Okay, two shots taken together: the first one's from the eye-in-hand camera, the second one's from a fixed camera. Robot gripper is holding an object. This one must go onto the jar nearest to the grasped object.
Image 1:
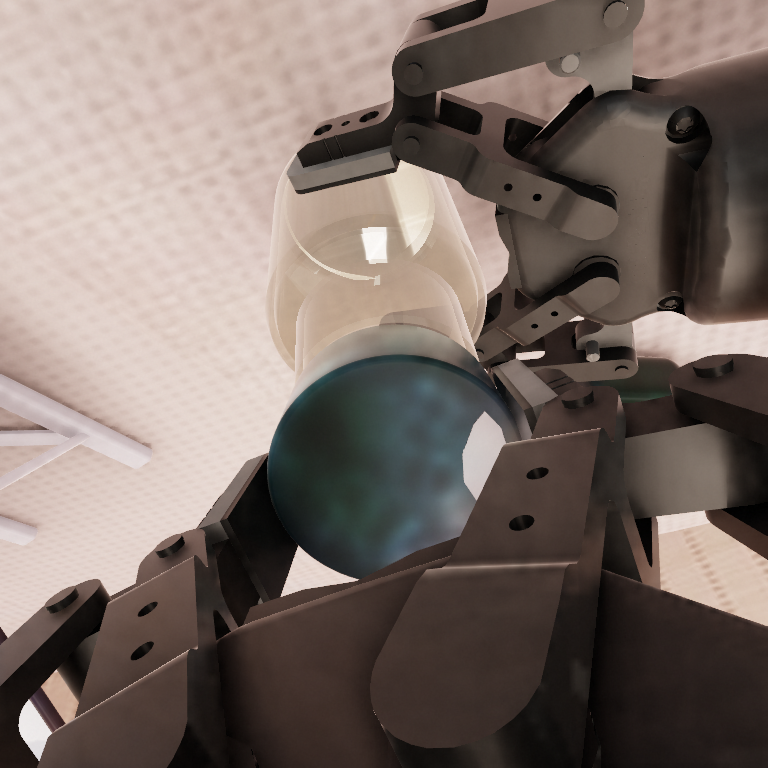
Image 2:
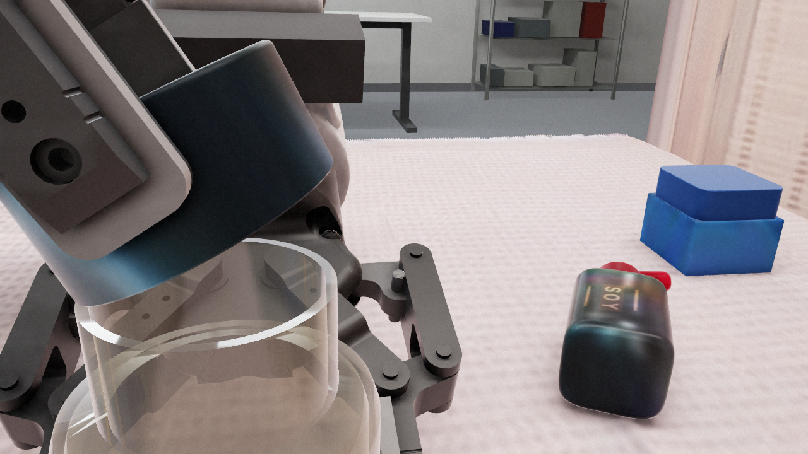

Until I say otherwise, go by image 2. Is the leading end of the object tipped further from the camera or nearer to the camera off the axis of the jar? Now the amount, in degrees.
8.8° nearer

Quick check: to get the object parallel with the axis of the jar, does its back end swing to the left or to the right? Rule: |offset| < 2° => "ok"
right

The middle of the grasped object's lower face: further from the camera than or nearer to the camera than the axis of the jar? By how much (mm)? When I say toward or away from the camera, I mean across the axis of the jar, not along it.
0.5 mm nearer
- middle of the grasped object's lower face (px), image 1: [393, 428]
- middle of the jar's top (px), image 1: [388, 388]
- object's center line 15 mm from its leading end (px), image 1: [395, 454]
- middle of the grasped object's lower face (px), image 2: [209, 223]
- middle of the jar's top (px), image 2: [212, 284]
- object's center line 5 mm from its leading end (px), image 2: [197, 203]
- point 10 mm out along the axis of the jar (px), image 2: [208, 242]
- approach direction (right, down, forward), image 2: [-0.02, 0.93, 0.36]
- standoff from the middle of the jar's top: 14.6 mm
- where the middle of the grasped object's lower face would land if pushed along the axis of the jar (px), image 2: [215, 284]
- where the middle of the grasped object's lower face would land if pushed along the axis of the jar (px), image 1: [388, 390]

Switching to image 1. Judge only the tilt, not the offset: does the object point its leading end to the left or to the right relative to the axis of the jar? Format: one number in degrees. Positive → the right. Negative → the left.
+1.7

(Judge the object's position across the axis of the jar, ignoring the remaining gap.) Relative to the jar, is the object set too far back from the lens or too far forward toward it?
Too far back from the lens, 0.8 mm.

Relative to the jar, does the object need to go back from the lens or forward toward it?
Forward toward the lens, 0.8 mm.
